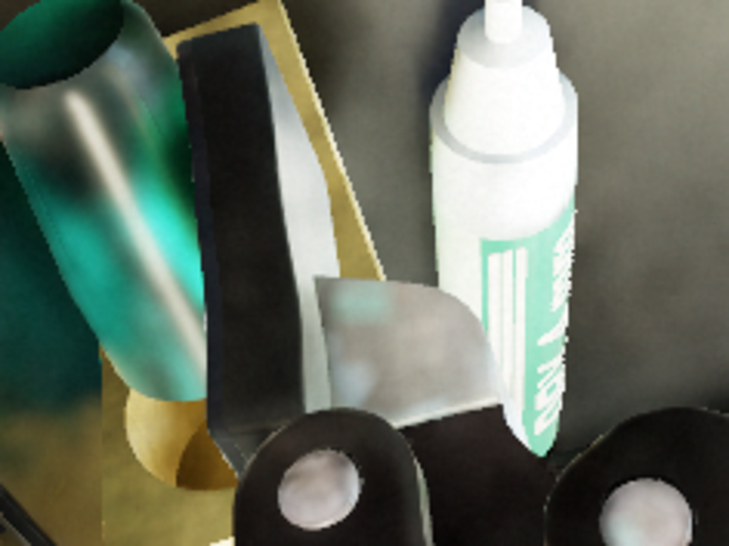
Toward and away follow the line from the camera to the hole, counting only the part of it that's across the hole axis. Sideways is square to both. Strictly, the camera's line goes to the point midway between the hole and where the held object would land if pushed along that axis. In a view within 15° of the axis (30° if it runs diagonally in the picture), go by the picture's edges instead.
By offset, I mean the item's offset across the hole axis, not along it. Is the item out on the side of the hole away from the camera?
Yes
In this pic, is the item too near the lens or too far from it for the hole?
Too far
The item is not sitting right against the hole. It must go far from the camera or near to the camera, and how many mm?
Near to the camera, by 2 mm.
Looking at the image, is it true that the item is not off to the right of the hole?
No
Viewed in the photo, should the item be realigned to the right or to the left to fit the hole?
Left
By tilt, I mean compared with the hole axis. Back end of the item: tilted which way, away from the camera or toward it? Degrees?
Away from the camera, 7°
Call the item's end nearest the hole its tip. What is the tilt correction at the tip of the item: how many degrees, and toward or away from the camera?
7° away from the camera
